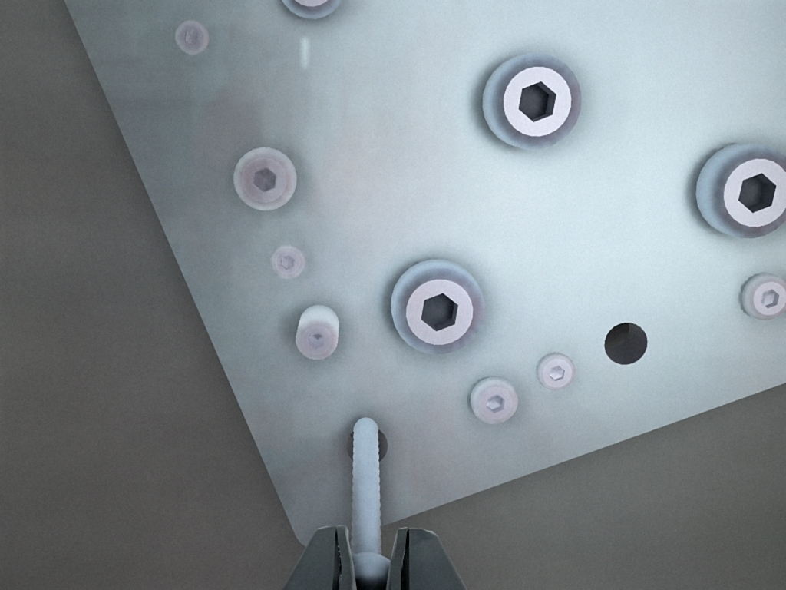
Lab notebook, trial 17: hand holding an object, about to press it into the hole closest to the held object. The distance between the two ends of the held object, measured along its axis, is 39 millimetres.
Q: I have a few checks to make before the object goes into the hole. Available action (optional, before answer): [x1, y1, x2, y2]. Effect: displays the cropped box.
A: [250, 350, 480, 580]
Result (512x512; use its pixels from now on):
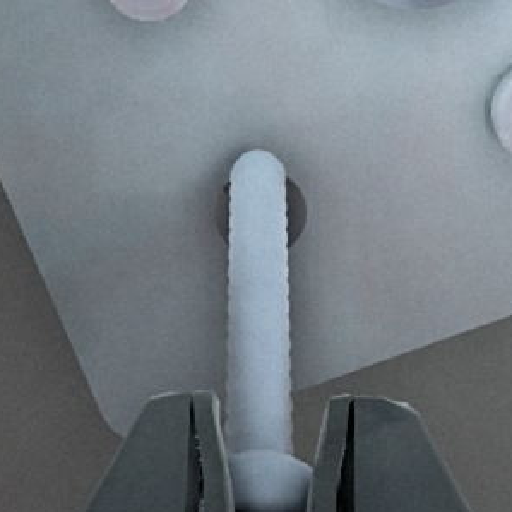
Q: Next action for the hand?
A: Swing the object's tail end 9° closer to the camera, pivoting on its leading end. Shift the object 3.5 mm farther from the camera. Then slide it straight in.
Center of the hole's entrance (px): (260, 213)
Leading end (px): (257, 169)
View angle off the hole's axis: 21°
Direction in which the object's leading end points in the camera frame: [-0.03, -0.35, 0.94]
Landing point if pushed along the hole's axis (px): (257, 162)
